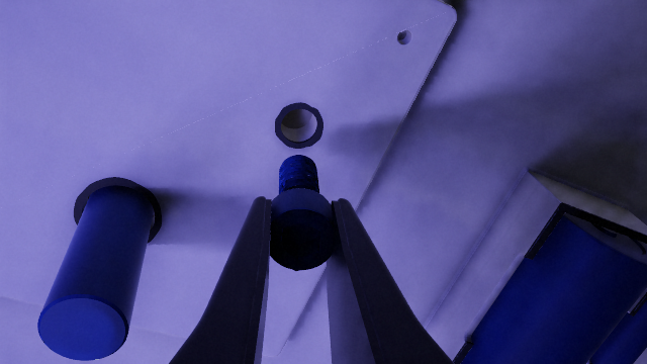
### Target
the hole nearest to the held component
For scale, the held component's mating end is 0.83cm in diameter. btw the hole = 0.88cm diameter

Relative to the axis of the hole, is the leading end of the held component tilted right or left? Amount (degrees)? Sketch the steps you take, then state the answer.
Leading end at (298, 170)
20 mm back along its center line: (298, 217)
If it were straight, that would be at (310, 218)
The difference has a component of 11.1 px left
At about 5.41 px/mm, that's 11.1 / 5.41 = 2.1 mm
Its tail end leans asin(2.1 / 20) = 6° that way, so its leading end points right
Answer: right, 6°

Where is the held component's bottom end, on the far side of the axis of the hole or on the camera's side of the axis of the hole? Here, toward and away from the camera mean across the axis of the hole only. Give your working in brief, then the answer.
Leading end at (298, 170), hole at (299, 126)
Gap along the axis ≈ 17.0 mm
Pushed straight in, it lands at (290, 139)
Its miss has a component of 10.5 px away from the camera
Scale that way ≈ 3.83 px/mm
Offset = 10.5 / 3.83 = 2.7 mm
Answer: far side

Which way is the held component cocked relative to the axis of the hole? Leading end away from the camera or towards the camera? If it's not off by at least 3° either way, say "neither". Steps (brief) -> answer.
If it were straight, the held component would be seen about 27° from end-on
It's seen about 26° from end-on
Its tail end leans 27 - 26 = 1° towards the camera, so its leading end points away from the camera
Answer: neither

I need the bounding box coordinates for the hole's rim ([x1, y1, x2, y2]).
[280, 109, 317, 143]

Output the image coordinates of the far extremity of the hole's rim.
(303, 142)

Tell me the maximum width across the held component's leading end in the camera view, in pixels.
38 px

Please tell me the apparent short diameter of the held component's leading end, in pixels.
34 px

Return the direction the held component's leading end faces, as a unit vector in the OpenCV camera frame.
[-0.04, -0.45, 0.89]

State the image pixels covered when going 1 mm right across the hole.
4.2

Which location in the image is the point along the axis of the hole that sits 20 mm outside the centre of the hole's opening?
(310, 162)

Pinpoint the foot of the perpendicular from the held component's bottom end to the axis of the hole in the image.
(308, 156)
